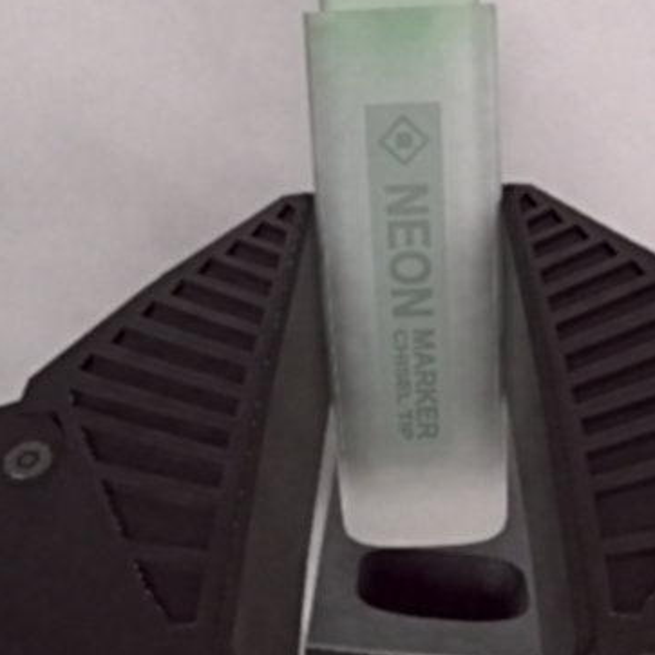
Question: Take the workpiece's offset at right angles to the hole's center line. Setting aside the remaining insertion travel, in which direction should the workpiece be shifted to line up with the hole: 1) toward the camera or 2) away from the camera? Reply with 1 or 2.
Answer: 1
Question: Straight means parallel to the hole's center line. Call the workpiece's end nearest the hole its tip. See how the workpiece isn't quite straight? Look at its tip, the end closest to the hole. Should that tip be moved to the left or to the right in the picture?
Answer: Left
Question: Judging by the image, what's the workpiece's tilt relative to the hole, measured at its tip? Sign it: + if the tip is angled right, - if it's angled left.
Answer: 9°
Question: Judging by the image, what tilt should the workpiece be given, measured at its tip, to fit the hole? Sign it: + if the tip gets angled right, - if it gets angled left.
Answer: -9°
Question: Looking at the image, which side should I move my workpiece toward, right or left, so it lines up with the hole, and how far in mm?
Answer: Right, 4.0 mm
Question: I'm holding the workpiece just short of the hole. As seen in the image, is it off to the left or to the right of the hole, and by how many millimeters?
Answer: To the left, 4.0 mm
